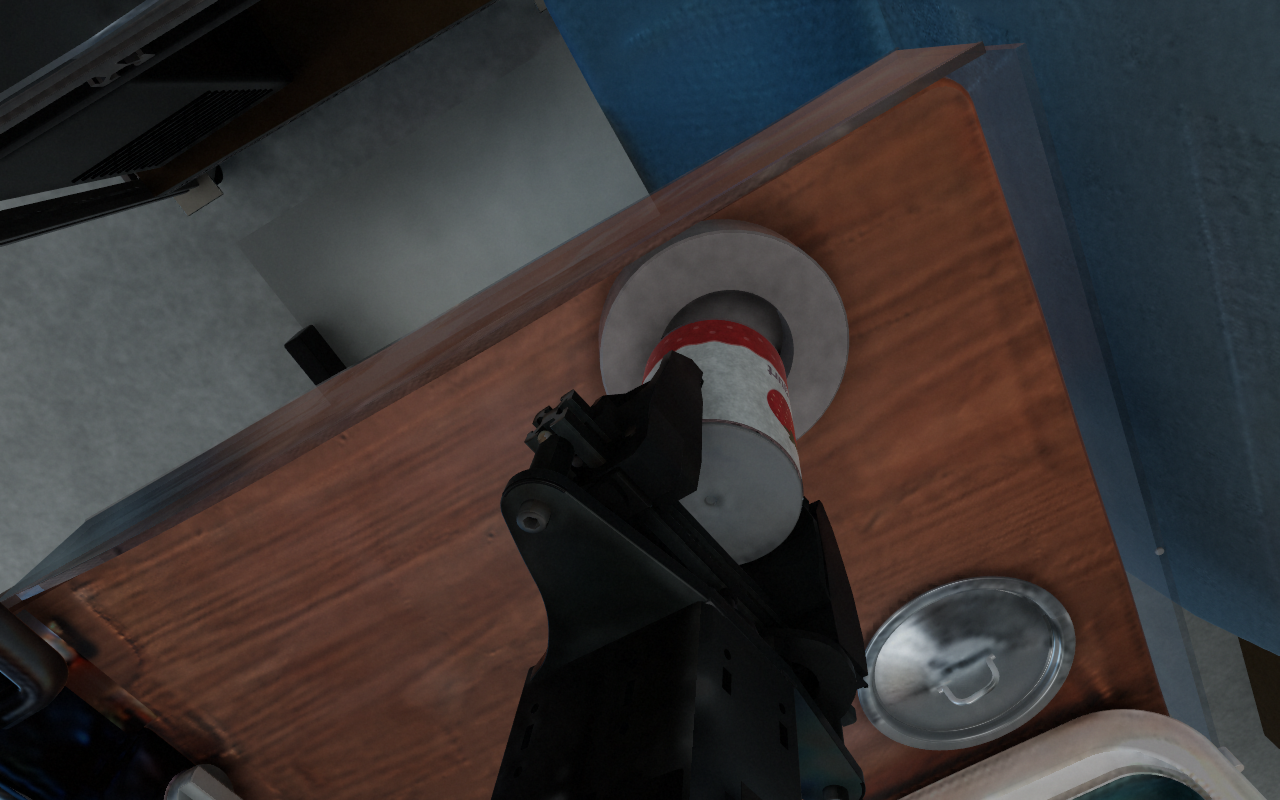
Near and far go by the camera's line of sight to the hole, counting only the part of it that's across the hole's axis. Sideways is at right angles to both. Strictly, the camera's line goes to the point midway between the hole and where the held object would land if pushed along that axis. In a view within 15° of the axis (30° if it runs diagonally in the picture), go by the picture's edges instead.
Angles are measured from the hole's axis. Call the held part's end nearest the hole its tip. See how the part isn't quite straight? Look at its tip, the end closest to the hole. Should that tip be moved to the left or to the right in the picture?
Left
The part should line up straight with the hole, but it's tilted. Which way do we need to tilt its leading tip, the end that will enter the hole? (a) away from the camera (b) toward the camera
a
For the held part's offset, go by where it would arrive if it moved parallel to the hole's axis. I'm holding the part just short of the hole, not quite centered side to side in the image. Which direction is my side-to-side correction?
Rightward.
